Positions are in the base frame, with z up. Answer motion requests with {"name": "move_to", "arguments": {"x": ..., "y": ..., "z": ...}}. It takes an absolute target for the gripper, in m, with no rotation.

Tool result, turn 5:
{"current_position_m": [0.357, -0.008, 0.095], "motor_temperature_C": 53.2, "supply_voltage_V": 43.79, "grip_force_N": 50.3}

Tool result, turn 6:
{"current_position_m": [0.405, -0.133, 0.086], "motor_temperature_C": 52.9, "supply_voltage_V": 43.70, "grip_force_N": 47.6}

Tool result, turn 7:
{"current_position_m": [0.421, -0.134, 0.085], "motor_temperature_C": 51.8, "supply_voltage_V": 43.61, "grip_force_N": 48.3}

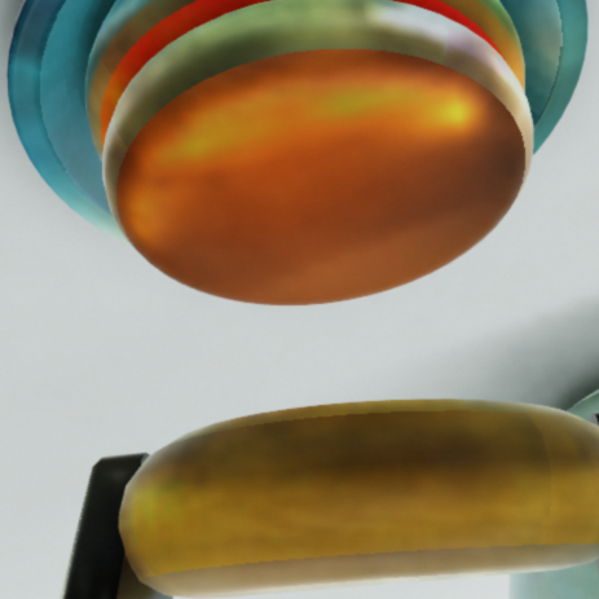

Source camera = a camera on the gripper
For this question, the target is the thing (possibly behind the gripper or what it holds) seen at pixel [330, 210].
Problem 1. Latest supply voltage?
43.61 V
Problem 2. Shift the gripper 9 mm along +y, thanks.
{"name": "move_to", "arguments": {"x": 0.421, "y": -0.125, "z": 0.085}}
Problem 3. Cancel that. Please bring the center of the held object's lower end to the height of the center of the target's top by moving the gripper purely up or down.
{"name": "move_to", "arguments": {"x": 0.421, "y": -0.134, "z": 0.045}}
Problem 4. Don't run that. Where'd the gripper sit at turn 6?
[0.405, -0.133, 0.086]
